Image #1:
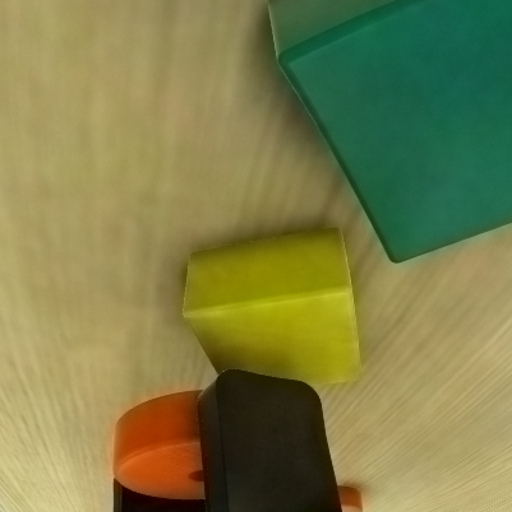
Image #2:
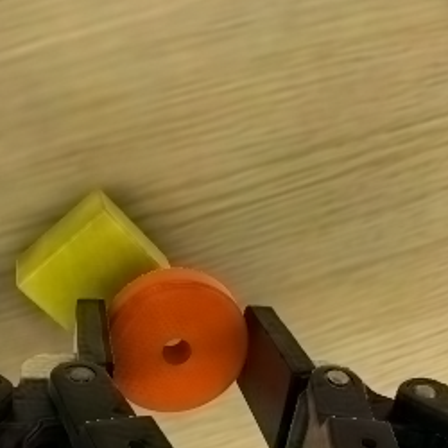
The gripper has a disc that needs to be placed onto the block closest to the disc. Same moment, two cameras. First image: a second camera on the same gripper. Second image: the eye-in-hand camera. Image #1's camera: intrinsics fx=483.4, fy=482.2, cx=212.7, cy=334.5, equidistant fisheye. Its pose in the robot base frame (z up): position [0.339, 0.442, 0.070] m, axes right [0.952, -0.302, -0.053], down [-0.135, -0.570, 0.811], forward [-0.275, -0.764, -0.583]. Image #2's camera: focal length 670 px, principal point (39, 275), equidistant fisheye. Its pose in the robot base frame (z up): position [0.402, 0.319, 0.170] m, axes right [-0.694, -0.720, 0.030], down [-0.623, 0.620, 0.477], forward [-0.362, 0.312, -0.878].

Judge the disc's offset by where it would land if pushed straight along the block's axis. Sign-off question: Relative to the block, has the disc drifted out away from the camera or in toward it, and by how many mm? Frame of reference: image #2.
Out away from the camera, 13 mm

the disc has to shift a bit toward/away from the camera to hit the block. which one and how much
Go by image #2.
toward, 13 mm

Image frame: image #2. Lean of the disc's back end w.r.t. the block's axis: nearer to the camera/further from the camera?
nearer

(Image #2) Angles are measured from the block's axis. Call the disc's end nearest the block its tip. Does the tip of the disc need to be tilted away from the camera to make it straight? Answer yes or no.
no
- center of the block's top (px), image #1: (281, 351)
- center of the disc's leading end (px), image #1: (203, 429)
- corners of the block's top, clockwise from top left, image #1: (179, 314), (352, 288), (362, 381), (228, 397)
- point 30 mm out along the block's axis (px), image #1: (283, 499)
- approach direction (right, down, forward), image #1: [0.05, -0.81, 0.58]
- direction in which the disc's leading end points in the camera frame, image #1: [-0.07, -0.82, 0.57]
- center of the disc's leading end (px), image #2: (171, 332)
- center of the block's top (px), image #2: (98, 286)
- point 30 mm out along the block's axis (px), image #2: (112, 351)
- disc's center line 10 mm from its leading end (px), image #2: (177, 351)
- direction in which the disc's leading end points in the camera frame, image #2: [0.01, -0.37, 0.93]
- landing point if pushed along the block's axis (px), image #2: (162, 309)
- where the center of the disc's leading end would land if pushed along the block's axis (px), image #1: (206, 381)
